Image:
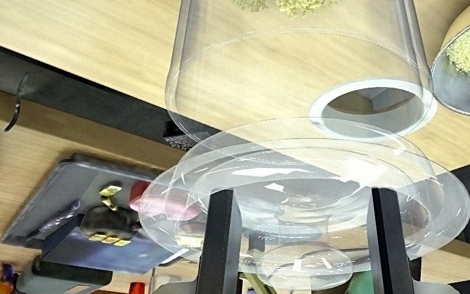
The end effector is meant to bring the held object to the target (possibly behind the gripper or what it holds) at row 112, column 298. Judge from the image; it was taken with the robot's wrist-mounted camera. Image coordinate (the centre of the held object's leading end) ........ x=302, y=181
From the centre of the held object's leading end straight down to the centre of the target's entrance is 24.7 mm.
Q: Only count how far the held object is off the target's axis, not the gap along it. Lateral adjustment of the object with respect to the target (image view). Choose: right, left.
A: Left
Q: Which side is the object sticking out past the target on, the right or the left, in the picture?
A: right
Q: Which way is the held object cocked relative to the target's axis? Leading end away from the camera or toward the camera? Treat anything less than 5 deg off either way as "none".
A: none
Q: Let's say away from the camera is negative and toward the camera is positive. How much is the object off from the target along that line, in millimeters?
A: +1.1 mm
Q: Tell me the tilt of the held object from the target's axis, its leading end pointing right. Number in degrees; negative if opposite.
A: 0
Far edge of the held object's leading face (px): x=303, y=226
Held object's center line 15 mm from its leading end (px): x=303, y=230
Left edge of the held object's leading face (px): x=178, y=183
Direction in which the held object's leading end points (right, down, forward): [0.00, -0.83, 0.56]
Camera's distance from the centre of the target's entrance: 16.0 cm
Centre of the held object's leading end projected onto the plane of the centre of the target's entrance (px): x=300, y=110
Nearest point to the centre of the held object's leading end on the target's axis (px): x=299, y=183
